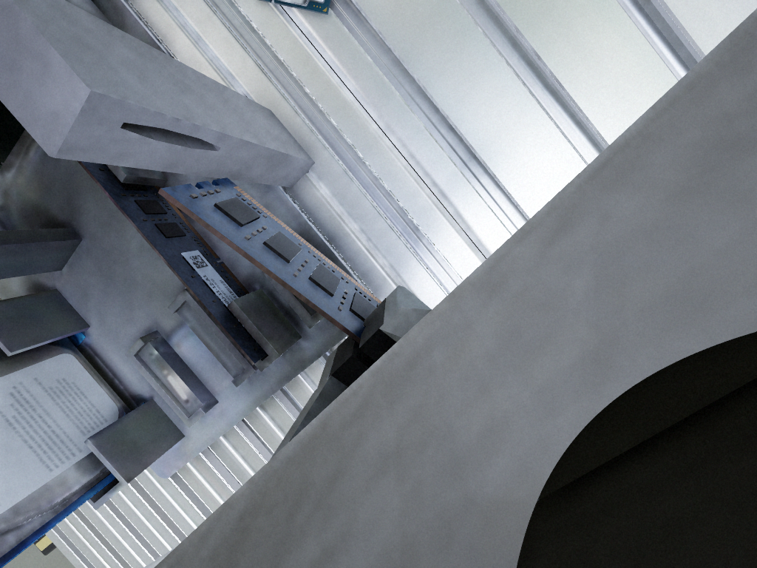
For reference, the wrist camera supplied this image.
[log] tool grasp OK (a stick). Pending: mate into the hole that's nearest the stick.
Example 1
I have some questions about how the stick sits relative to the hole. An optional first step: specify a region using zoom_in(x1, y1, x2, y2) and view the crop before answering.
zoom_in(50, 0, 430, 380)
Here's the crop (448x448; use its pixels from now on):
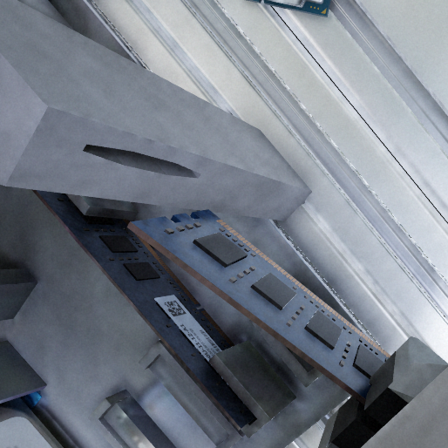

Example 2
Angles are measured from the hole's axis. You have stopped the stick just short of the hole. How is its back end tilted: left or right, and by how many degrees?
Right, 12.2°

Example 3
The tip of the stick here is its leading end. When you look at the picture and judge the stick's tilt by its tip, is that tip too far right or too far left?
The tip is too far left.

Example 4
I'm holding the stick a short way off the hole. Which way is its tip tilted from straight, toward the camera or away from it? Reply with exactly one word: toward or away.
toward
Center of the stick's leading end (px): (174, 216)
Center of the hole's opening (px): (152, 164)
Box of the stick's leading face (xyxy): [126, 209, 208, 227]
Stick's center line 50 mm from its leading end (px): (346, 350)
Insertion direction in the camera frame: [-0.65, -0.76, -0.03]
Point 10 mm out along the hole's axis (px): (181, 198)
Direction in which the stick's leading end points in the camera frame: [-0.76, -0.62, -0.21]

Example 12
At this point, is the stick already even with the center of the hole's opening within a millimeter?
No
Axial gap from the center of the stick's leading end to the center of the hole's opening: 12 mm
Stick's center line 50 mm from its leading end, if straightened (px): (318, 383)
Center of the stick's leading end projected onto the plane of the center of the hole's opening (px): (138, 175)
